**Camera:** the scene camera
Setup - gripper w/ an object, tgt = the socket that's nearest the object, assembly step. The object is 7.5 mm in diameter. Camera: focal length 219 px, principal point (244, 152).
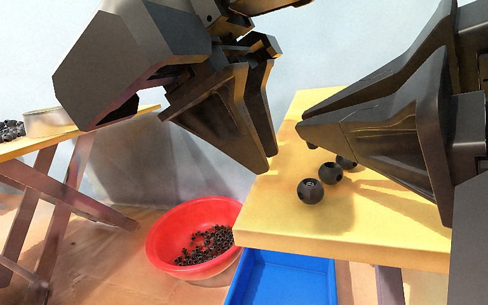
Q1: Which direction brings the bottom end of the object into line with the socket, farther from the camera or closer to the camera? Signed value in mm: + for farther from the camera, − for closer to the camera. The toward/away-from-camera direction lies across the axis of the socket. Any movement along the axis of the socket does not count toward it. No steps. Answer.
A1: -8.1
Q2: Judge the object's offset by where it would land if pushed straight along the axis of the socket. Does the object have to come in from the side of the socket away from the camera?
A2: Yes
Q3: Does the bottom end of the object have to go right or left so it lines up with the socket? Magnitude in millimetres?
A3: left, 2.8 mm
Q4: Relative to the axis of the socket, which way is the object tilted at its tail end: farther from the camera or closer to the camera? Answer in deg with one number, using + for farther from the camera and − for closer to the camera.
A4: -21
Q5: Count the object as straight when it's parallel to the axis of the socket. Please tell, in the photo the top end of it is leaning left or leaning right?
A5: left
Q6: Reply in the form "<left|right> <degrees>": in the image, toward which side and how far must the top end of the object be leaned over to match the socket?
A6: right 14
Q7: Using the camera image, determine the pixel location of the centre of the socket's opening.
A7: (310, 181)
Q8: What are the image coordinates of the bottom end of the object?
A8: (313, 145)
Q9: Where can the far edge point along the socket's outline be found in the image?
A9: (310, 178)
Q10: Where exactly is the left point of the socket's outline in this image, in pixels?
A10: (302, 181)
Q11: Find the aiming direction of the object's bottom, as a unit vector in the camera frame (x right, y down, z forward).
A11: [0.45, 0.68, 0.57]
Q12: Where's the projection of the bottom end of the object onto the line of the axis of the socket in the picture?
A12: (309, 150)
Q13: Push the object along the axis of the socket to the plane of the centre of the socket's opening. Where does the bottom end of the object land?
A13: (314, 175)
